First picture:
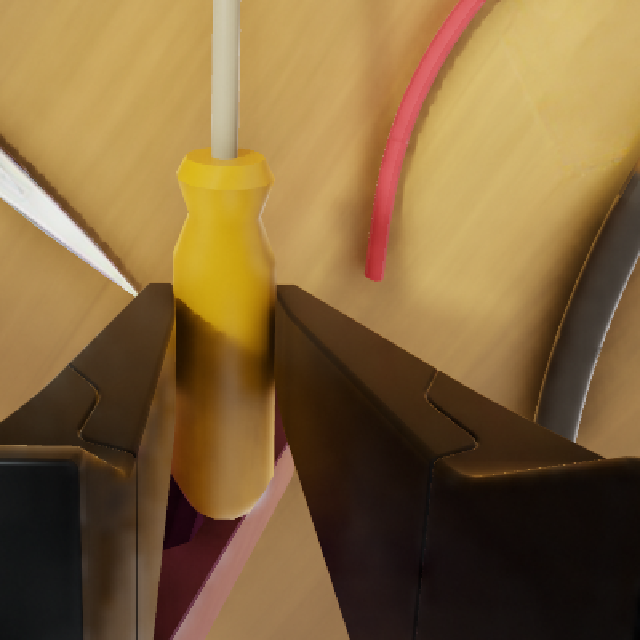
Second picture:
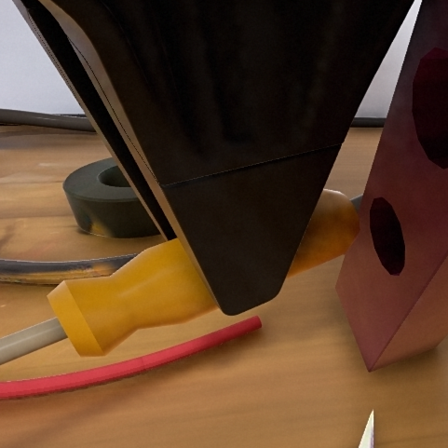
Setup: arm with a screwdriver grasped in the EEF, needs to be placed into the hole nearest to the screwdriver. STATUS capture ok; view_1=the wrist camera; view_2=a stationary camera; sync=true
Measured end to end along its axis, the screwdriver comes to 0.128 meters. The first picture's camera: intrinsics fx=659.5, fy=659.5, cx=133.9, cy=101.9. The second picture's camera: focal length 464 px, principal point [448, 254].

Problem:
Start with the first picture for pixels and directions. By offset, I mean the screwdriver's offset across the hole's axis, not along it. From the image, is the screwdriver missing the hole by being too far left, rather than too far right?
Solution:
No

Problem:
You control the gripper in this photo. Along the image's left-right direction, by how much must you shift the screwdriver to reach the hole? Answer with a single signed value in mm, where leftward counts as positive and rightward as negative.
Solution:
+11.1 mm

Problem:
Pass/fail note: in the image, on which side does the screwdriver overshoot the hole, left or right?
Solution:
Right

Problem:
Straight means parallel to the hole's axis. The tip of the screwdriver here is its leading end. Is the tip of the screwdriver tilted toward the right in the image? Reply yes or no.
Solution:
yes

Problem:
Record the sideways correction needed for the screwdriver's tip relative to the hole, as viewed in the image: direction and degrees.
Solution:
Left, 13°

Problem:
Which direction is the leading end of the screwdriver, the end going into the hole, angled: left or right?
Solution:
right
